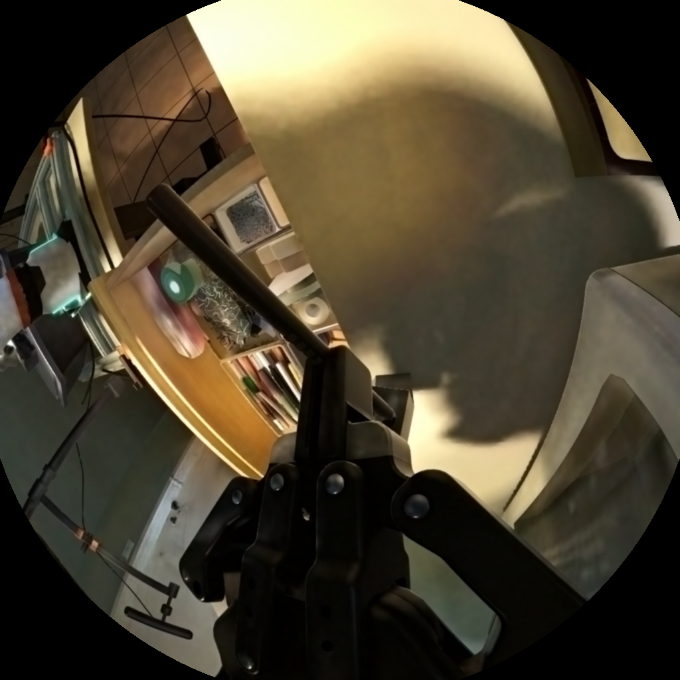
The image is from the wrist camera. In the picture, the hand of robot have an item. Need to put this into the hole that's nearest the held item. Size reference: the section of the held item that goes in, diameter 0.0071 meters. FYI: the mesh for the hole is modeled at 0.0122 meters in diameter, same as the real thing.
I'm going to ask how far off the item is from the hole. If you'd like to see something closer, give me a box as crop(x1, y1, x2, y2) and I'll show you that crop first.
crop(360, 380, 460, 480)
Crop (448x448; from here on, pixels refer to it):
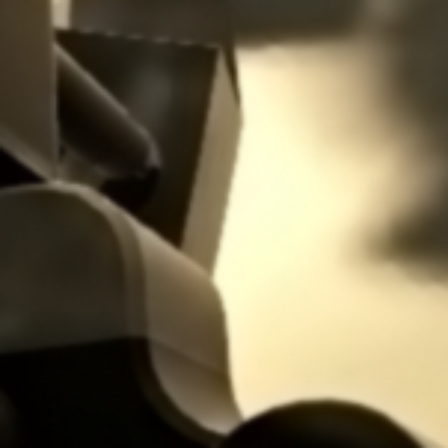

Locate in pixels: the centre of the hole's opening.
x=108, y=172

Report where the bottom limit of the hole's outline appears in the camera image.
x=111, y=222

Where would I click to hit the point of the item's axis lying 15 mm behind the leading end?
x=90, y=123

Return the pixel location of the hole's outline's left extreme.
x=57, y=178

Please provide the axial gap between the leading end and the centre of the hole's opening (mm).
2.8

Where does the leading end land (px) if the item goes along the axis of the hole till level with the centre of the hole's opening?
x=148, y=176

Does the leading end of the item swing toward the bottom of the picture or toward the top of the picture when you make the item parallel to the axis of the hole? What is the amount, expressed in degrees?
8° up

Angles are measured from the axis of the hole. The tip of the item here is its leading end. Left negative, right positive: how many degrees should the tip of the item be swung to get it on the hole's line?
-12°

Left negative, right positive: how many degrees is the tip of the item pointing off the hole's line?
12°

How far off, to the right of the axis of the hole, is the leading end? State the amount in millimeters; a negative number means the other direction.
4.6

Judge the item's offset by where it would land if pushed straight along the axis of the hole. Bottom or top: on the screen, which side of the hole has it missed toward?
bottom

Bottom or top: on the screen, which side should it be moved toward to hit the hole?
top
